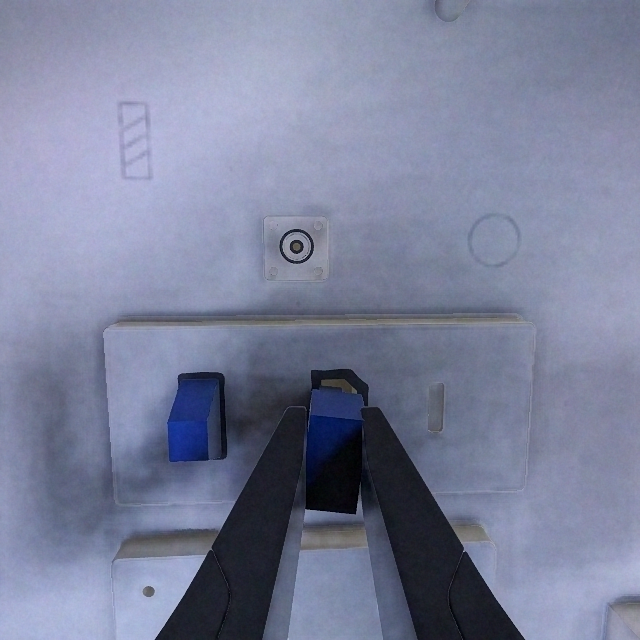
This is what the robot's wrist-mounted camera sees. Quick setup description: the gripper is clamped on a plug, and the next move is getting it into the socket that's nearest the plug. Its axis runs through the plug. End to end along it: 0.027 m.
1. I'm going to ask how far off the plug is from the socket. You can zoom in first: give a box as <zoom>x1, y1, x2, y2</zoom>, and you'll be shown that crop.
<zoom>250, 370, 390, 510</zoom>
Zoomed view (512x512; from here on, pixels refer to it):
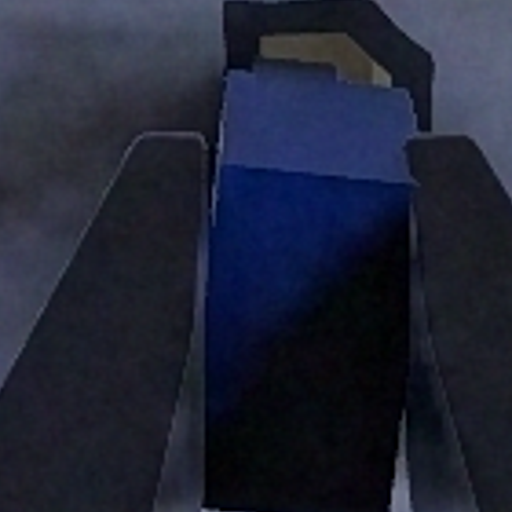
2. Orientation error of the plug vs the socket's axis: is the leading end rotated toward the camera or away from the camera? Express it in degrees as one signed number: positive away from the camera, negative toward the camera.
-1
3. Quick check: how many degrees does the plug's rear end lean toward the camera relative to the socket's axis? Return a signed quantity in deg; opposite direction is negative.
-1
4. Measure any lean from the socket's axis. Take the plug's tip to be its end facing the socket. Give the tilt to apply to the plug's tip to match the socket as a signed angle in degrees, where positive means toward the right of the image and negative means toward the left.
-5°
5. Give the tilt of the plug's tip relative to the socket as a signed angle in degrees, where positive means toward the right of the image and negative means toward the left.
+5°
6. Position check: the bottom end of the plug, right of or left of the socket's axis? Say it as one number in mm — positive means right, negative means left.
-2
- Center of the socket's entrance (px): (323, 156)
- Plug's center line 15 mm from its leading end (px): (300, 259)
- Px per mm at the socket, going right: 13.3
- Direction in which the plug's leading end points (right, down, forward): [0.01, -0.16, 0.99]
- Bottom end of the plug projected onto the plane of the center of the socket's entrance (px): (292, 157)
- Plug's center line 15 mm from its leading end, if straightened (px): (317, 252)
